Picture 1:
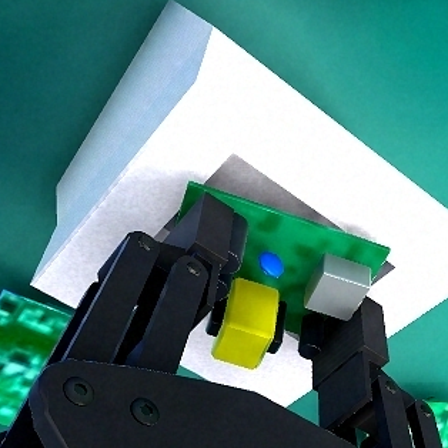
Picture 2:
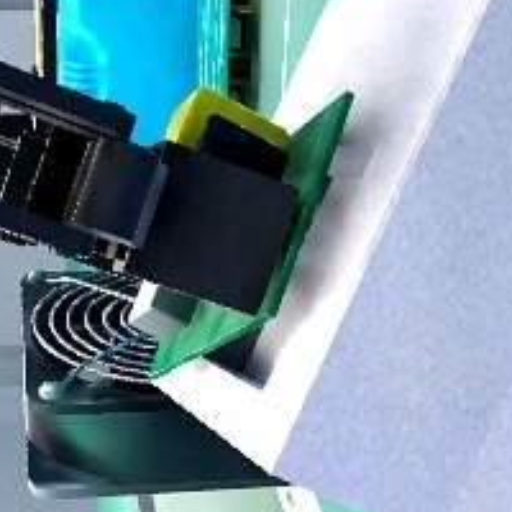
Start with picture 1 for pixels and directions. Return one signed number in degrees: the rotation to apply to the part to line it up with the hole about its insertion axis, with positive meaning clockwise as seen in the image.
20
